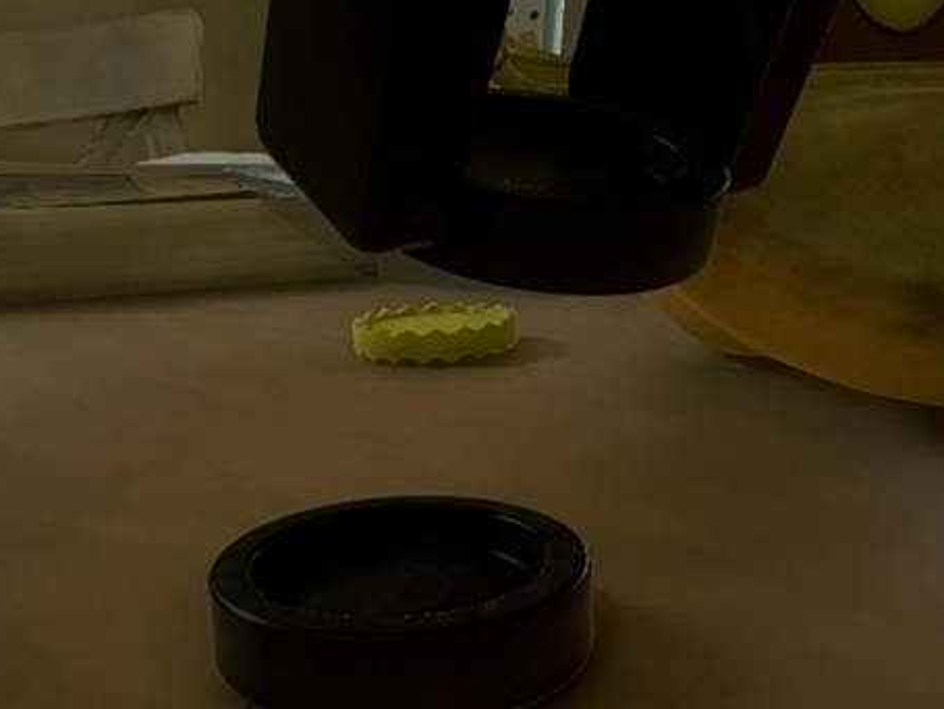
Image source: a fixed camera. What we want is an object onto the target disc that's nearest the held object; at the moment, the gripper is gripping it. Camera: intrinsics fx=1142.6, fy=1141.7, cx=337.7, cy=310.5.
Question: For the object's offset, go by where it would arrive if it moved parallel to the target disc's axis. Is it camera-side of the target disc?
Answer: No.
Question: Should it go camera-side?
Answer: Yes.
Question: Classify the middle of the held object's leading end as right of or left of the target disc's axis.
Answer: right
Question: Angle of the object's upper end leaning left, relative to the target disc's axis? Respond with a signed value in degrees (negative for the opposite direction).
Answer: -12
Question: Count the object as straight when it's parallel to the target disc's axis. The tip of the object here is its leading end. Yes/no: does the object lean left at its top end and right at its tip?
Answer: no
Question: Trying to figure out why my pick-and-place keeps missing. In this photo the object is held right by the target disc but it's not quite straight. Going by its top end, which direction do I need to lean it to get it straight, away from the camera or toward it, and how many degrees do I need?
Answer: Away from the camera, 17°
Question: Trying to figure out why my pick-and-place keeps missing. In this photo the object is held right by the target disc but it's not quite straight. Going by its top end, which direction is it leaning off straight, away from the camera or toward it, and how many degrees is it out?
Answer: Toward the camera, 17°
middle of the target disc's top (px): [396, 553]
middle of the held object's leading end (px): [525, 219]
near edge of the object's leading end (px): [529, 294]
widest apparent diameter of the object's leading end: 364 px
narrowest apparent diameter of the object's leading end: 129 px
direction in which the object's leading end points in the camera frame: [-0.10, 0.89, 0.45]
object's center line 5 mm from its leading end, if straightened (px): [522, 161]
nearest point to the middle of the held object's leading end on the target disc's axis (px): [374, 240]
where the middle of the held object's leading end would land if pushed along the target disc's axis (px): [540, 504]
